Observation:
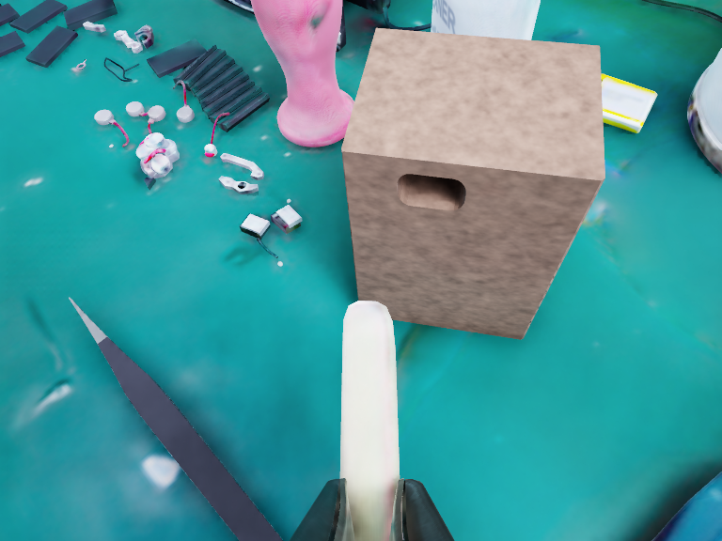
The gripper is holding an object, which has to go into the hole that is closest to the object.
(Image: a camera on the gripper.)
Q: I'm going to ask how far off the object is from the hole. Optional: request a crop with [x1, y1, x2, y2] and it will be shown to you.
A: [180, 40, 630, 490]
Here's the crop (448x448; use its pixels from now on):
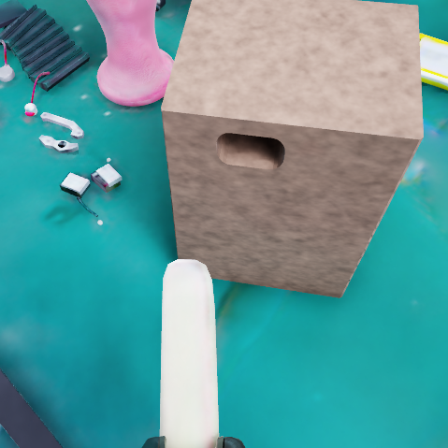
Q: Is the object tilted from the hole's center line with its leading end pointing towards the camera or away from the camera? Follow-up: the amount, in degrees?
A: 10° towards
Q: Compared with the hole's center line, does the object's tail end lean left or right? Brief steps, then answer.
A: Leading end at [186, 261]
30 mm back along its center line: [186, 418]
If it were straight, that would be at [154, 411]
The difference has a component of 32.4 px right
At about 5.59 px/mm, that's 32.4 / 5.59 = 5.8 mm
Its tail end leans asin(5.8 / 30) = 11° that way, so its leading end points left
Final answer: right
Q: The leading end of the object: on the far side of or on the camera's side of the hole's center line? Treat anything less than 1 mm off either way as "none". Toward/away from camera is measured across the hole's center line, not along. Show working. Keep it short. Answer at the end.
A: Leading end at [186, 261], hole at [250, 151]
Gap along the axis ≈ 28.3 mm
Pushed straight in, it lands at [210, 152]
Its miss has a component of 7.8 px away from the camera
Scale that way ≈ 2.81 px/mm
Offset = 7.8 / 2.81 = 2.8 mm
Final answer: far side
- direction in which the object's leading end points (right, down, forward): [0.00, -0.94, 0.34]
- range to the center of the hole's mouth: 12.2 cm
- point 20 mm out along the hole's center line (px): [237, 227]
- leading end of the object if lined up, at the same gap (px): [231, 263]
